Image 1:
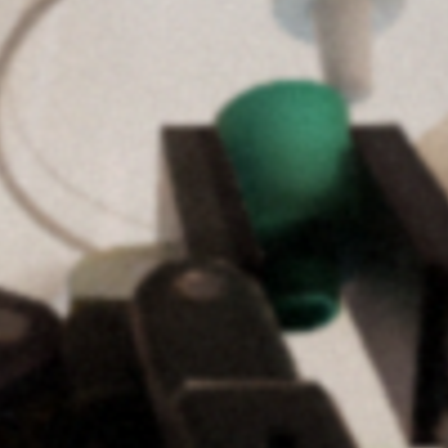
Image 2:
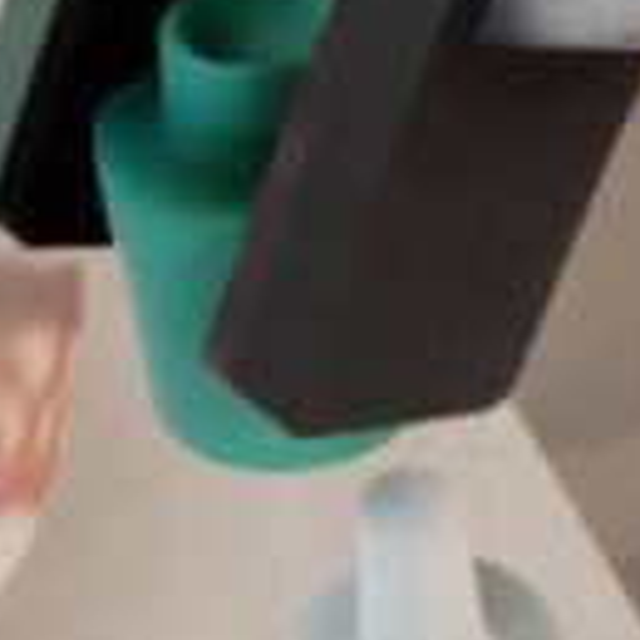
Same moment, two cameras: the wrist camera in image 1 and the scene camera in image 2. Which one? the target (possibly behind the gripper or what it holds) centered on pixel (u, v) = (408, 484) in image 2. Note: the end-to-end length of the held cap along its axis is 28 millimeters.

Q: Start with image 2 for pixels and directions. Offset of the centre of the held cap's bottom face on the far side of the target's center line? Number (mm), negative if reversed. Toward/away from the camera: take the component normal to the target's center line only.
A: 7
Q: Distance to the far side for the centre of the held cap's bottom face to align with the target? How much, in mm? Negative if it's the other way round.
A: -7
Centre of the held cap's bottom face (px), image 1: (278, 117)
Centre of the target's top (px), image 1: (351, 101)
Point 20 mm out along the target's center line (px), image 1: (370, 238)
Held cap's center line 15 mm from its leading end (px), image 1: (288, 221)
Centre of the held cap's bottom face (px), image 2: (295, 375)
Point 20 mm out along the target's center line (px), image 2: (388, 234)
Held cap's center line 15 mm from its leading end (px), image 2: (273, 190)
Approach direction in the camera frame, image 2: [0.13, 0.76, 0.64]
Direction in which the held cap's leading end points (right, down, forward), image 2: [0.14, 0.76, 0.64]
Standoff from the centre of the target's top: 3 mm
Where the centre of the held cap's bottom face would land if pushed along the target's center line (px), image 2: (299, 409)
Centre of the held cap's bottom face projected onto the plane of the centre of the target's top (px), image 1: (276, 99)
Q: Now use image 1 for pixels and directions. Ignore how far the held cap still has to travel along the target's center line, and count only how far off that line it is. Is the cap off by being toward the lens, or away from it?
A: Toward the lens, 2 mm.
